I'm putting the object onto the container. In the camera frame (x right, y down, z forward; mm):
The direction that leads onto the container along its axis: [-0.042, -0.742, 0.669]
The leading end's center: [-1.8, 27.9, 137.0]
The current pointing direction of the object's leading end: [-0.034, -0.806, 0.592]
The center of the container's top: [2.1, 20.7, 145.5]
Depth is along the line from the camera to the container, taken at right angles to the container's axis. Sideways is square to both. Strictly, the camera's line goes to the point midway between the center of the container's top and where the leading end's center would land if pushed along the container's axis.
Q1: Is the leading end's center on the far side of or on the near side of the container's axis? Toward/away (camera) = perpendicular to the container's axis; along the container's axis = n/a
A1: near side
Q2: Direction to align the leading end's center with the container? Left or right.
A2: right
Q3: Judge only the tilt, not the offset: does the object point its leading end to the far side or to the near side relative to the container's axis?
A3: near side
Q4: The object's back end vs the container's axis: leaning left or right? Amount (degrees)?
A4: 1° left
